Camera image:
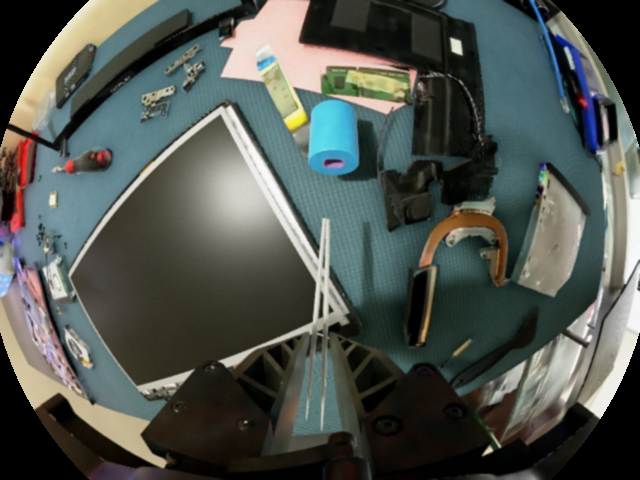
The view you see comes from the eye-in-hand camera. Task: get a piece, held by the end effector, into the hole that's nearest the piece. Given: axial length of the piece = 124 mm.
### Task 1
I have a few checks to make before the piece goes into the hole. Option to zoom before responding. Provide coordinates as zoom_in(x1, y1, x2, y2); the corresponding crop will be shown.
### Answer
zoom_in(250, 140, 400, 290)
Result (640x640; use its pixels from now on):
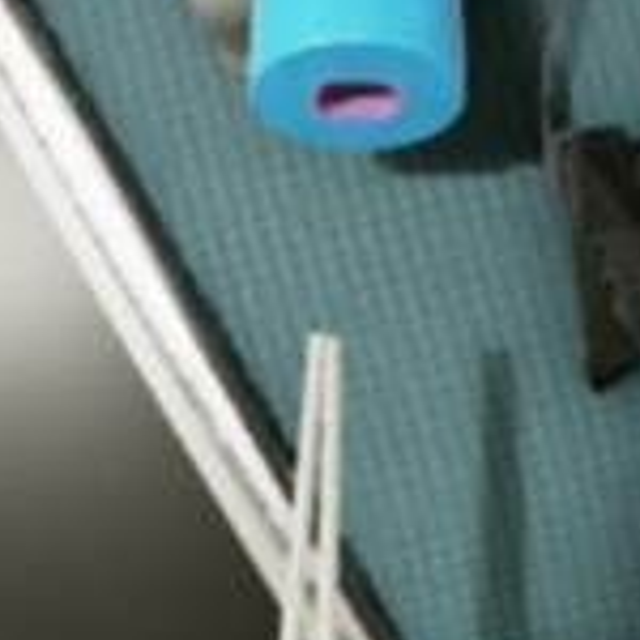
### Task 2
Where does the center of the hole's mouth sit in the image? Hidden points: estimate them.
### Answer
(357, 100)
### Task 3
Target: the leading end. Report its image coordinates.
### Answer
(325, 336)
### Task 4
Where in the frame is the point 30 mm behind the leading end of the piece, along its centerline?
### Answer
(311, 596)
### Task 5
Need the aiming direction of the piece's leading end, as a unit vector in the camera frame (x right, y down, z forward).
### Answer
[0.05, -1.00, 0.08]
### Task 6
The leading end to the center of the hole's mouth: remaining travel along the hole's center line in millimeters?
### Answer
33.8 mm
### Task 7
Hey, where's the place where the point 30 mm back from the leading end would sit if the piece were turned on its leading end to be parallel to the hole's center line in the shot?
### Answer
(319, 597)
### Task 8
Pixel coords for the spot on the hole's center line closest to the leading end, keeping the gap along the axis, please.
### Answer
(355, 345)
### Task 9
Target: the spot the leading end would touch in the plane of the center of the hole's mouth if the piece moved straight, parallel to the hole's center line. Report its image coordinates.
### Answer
(330, 86)
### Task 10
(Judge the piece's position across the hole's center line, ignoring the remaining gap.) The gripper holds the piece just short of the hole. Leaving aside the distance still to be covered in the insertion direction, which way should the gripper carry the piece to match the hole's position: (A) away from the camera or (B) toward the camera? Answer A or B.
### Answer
A
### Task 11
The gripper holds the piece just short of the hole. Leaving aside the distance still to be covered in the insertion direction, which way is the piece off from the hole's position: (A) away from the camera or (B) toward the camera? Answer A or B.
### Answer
B
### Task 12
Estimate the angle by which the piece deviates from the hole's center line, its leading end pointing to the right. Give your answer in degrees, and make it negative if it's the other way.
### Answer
2
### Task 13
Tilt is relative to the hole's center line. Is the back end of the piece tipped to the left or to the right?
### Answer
left
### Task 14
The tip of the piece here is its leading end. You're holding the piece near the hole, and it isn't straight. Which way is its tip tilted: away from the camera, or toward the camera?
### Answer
toward
